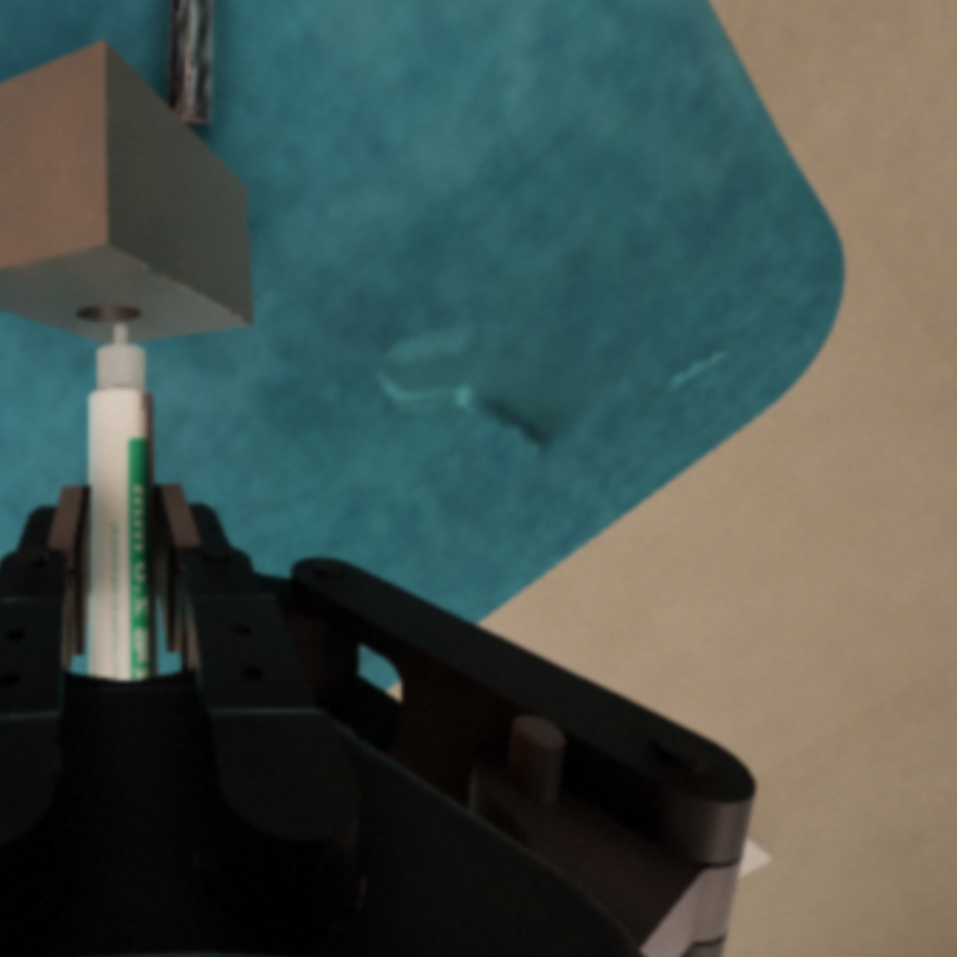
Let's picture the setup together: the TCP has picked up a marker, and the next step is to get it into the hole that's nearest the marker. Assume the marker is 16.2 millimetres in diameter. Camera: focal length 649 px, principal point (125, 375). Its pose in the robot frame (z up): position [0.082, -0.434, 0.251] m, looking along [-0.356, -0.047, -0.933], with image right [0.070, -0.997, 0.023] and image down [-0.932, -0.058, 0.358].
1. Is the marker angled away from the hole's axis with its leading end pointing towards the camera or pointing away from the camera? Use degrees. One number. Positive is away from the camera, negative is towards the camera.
5
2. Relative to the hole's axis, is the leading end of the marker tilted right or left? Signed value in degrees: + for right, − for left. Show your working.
Leading end at (120, 323)
50 mm back along its center line: (122, 518)
If it were straight, that would be at (123, 518)
The difference has a component of 1.3 px left
At about 4.06 px/mm, that's 1.3 / 4.06 = 0.3 mm
Its tail end leans asin(0.3 / 50) = 0° that way
=> 0
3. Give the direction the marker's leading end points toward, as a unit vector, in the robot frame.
[0.81, 0.05, -0.58]
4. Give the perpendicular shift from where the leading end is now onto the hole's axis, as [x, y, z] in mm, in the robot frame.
[-1.4, 2.8, -2.0]
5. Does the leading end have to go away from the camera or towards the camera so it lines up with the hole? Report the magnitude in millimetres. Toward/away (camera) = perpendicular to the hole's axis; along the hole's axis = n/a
Can't tell exactly from this view: somewhere between 9.0 mm towards and 4.0 mm away. A closer look or another angle would help.
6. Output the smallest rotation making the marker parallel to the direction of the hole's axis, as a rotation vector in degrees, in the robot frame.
[1, -5, 0]
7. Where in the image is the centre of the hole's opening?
(109, 314)
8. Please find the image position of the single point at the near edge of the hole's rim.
(108, 305)
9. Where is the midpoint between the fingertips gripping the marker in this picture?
(122, 534)
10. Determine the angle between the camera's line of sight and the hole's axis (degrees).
76 deg
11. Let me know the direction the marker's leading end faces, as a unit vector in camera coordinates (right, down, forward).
[-0.01, -0.97, 0.25]
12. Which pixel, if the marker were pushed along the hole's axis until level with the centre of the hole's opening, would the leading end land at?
(120, 311)
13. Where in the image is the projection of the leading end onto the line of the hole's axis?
(109, 325)
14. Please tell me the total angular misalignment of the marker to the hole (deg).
5 deg
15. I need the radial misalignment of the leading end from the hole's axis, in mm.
3.7 mm
